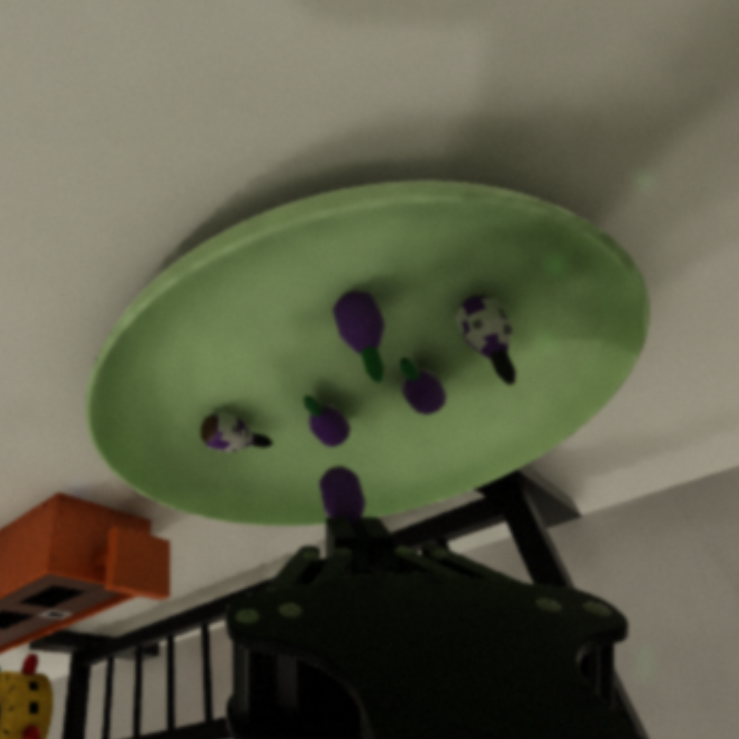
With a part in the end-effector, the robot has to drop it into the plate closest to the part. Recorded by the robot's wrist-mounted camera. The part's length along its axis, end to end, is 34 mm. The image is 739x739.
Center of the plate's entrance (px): (355, 421)
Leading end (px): (337, 474)
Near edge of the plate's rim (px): (313, 222)
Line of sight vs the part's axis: 58°
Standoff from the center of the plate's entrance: 10.4 mm
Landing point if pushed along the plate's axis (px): (331, 449)
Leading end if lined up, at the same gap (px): (362, 446)
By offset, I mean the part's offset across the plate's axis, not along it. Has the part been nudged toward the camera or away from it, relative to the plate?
Away from it
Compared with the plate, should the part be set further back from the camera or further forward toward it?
Further forward
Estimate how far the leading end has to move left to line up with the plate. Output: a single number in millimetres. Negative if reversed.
-11.6
